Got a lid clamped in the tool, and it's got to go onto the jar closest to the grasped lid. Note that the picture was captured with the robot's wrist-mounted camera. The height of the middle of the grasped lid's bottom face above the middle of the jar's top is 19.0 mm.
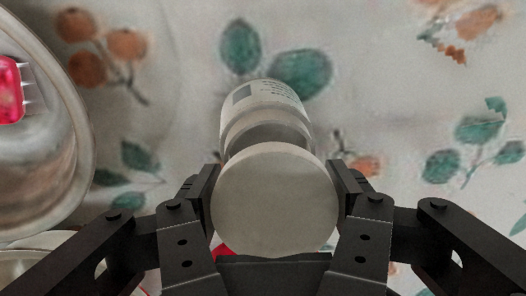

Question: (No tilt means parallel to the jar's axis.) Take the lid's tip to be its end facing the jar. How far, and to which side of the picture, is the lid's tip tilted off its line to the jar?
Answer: 4.3° to the right

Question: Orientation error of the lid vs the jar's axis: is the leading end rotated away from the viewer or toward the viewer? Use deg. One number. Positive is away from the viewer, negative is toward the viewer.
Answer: 13.2

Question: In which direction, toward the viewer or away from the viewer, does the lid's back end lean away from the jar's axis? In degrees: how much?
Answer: 13.2° toward

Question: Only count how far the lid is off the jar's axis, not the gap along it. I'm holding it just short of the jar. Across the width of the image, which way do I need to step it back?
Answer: To the right.

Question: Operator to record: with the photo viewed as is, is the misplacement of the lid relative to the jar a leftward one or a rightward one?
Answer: Leftward

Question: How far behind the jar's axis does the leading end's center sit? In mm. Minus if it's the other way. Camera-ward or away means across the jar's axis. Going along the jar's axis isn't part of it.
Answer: 6.5

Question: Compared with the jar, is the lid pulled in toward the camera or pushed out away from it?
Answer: Pushed out

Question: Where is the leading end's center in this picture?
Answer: (274, 198)

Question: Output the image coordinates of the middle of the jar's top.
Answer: (270, 160)

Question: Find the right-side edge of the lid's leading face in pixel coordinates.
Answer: (333, 189)

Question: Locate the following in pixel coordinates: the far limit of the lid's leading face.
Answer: (281, 247)

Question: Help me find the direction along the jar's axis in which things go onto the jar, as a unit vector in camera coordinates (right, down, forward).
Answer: [-0.08, -0.52, 0.85]

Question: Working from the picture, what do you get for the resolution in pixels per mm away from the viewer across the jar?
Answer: 1.8

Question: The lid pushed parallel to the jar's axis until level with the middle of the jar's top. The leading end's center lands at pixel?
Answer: (269, 172)

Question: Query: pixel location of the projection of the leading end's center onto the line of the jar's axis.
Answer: (274, 185)
